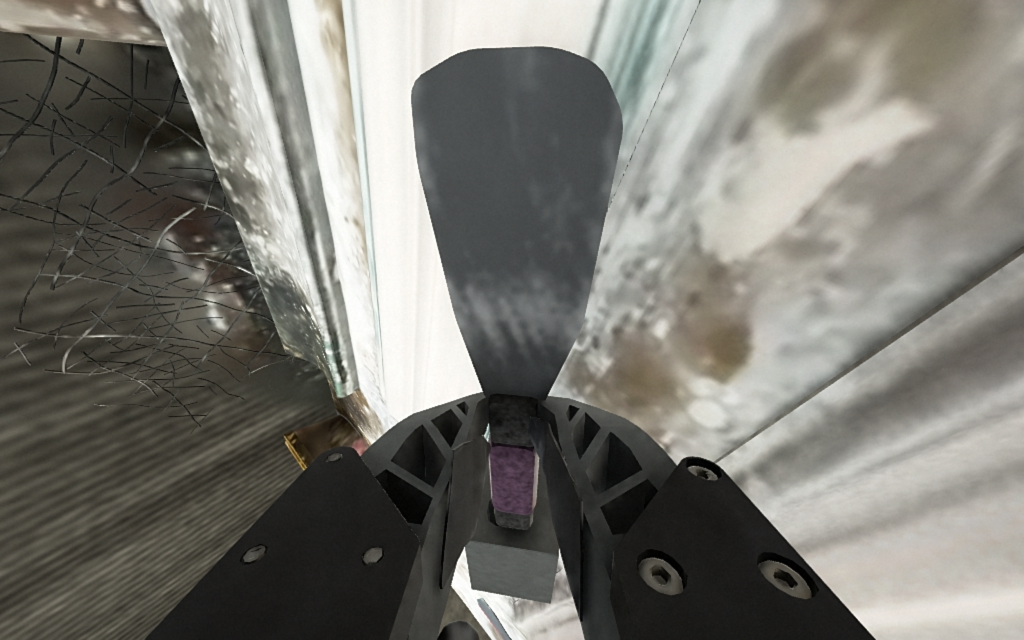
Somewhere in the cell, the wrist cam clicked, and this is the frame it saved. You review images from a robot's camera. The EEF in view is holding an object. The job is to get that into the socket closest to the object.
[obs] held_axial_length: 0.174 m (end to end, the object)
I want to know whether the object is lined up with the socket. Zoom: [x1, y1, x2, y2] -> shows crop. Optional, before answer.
[440, 440, 610, 610]
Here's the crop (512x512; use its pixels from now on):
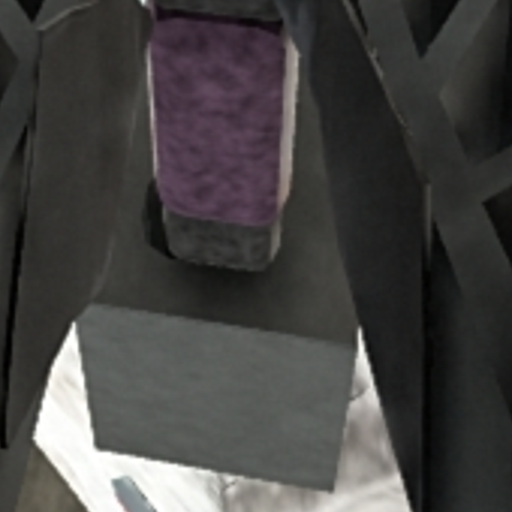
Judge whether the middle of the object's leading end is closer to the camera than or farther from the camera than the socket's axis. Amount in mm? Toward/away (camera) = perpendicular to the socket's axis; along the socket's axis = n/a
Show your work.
Leading end at (223, 236), socket at (210, 211)
Gap along the axis ≈ 1.0 mm
Pushed straight in, it lands at (223, 239)
Its miss has a component of 28.4 px closer to the camera
Scale that way ≈ 6.46 px/mm
Offset = 28.4 / 6.46 = 4.4 mm
=> Closer, 4.4 mm
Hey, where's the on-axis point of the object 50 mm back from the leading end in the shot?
(224, 38)
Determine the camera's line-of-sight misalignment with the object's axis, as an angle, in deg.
26 deg
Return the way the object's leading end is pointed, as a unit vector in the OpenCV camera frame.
[0.00, 0.85, 0.53]
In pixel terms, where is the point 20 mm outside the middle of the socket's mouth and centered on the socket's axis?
(210, 141)
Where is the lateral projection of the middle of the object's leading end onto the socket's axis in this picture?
(210, 208)
